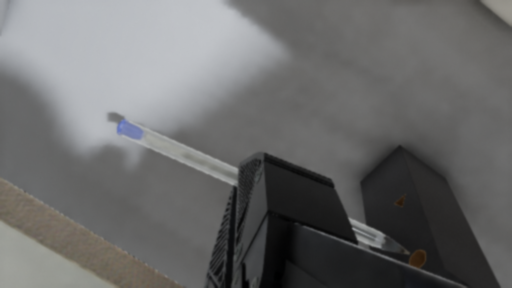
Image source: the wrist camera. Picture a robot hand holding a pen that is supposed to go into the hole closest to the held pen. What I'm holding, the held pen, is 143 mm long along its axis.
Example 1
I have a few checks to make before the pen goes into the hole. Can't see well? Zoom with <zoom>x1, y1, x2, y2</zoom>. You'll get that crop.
<zoom>350, 188, 450, 288</zoom>
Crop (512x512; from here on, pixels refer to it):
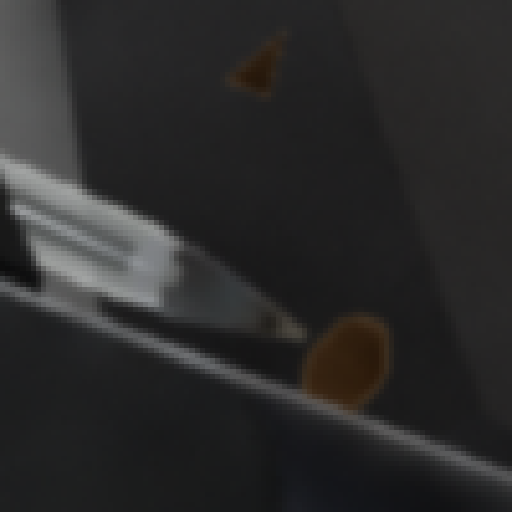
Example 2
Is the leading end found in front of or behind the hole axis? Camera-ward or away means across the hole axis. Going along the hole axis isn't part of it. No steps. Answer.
Behind
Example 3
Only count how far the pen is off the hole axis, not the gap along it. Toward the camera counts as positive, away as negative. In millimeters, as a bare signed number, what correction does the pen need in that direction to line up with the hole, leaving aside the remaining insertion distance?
4.2
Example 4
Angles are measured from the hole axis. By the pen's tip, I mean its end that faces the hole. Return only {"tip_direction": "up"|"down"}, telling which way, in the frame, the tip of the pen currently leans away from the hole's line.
{"tip_direction": "up"}
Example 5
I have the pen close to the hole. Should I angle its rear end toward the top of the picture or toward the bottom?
Top
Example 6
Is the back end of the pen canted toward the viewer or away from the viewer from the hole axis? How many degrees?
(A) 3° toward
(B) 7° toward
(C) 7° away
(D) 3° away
C
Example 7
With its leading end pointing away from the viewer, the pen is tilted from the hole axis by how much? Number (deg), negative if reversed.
-7
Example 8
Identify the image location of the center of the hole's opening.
(345, 366)
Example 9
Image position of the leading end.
(302, 335)
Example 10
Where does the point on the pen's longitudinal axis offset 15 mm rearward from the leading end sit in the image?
(151, 268)
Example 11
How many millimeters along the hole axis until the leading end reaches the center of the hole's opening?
2.2 mm
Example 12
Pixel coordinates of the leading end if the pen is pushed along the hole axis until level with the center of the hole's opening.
(320, 347)
